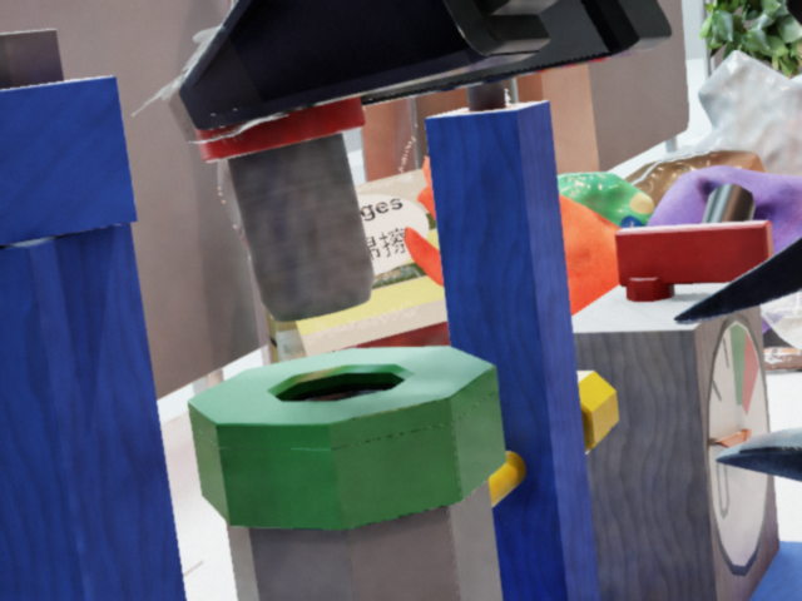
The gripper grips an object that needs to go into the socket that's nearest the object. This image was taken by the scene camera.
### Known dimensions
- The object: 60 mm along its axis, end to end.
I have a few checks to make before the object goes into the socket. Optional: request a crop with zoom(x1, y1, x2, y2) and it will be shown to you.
zoom(180, 60, 660, 540)
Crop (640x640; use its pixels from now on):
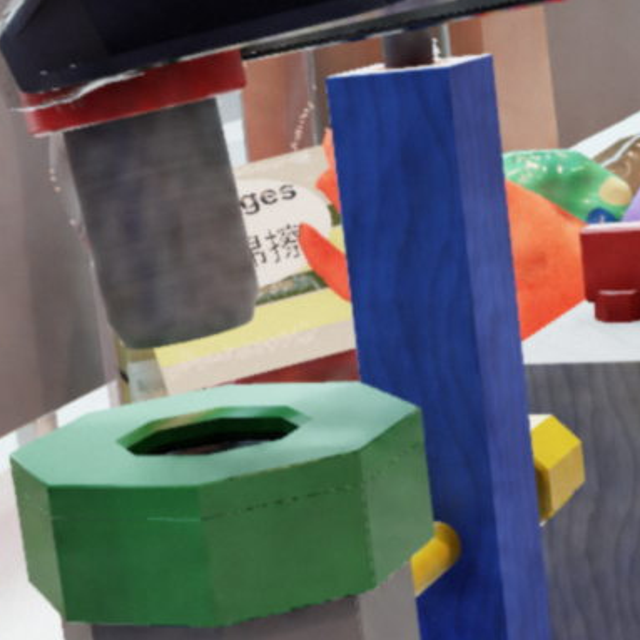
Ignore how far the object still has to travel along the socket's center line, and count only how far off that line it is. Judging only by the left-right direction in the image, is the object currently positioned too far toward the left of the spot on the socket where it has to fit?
Yes
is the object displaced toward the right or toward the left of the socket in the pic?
toward the left
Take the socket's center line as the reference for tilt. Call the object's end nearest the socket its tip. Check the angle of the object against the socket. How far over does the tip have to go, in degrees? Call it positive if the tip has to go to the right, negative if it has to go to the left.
-5.7°
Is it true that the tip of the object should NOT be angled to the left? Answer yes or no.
no
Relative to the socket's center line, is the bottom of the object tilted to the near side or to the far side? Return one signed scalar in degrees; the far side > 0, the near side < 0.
-3.6
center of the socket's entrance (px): [212, 431]
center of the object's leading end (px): [190, 334]
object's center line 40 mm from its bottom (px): [133, 89]
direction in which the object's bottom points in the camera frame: [0.22, 0.97, 0.11]
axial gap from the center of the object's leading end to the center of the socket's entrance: 16.1 mm
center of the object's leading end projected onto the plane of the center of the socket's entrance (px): [202, 431]
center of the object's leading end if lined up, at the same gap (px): [199, 334]
